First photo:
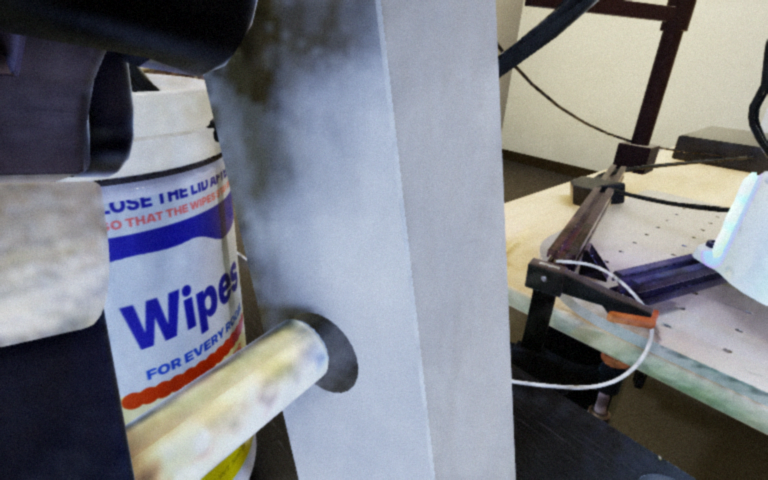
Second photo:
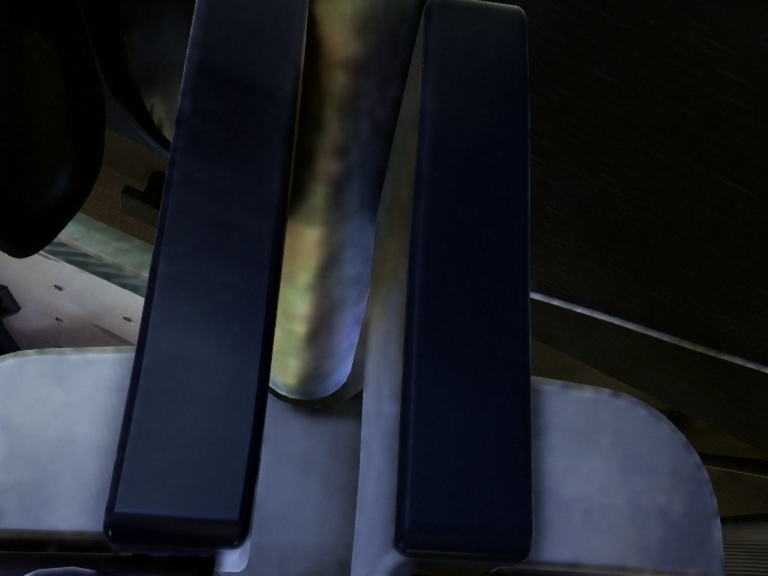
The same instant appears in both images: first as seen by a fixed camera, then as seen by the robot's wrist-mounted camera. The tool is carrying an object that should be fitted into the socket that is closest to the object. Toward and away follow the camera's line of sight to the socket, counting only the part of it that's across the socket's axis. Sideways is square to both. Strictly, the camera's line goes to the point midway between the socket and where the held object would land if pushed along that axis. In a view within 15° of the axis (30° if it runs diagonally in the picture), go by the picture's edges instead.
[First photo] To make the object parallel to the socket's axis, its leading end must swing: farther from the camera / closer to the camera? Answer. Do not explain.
farther

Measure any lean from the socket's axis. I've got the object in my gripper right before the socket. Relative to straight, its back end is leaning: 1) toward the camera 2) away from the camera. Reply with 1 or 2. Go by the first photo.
2

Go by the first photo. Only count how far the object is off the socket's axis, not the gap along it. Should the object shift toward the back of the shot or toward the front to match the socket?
Toward the back

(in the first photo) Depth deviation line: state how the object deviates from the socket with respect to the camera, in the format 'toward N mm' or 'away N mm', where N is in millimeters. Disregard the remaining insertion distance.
toward 3 mm
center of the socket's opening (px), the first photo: (321, 353)
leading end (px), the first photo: (308, 344)
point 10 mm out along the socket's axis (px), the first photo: (281, 386)
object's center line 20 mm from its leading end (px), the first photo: (199, 425)
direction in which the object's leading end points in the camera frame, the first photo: [0.60, -0.37, 0.71]
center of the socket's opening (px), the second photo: (314, 349)
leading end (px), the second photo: (304, 363)
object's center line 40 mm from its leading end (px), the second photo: (343, 105)
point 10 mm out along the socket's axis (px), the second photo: (311, 306)
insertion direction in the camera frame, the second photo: [-0.04, 0.56, 0.83]
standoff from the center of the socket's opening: 3 mm
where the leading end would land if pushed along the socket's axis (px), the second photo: (305, 375)
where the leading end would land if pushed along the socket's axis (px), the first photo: (320, 335)

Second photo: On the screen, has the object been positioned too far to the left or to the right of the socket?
It has been positioned too far to the left.

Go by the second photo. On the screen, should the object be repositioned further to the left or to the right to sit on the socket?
It should be repositioned further to the right.

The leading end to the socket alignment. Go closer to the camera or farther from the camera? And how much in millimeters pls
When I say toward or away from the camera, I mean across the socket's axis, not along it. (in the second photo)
farther, 4 mm

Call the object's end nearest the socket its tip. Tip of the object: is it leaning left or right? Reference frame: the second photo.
Left.
